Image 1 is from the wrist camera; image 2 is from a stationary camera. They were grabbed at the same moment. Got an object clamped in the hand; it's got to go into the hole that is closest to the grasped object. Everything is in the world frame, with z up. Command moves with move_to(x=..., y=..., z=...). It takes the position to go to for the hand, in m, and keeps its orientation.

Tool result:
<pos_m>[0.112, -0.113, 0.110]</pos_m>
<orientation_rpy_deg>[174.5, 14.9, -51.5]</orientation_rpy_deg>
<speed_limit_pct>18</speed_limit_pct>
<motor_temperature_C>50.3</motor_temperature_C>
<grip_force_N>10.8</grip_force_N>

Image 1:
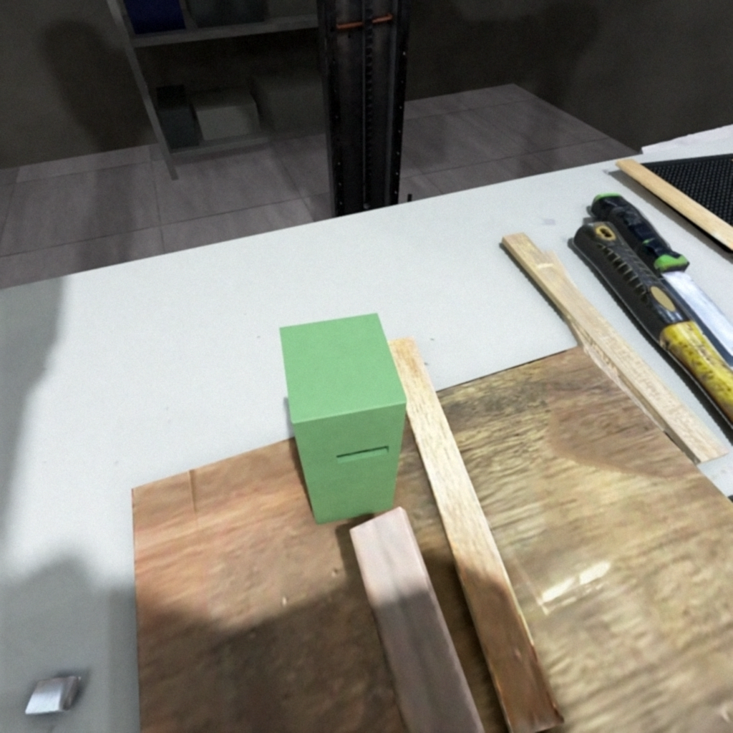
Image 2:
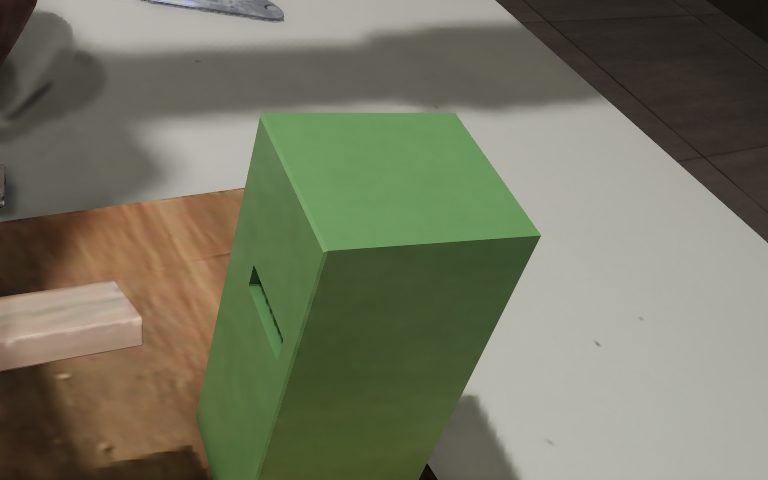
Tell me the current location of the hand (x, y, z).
[0.112, -0.113, 0.110]

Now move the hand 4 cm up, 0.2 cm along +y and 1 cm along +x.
move_to(x=0.122, y=-0.111, z=0.150)
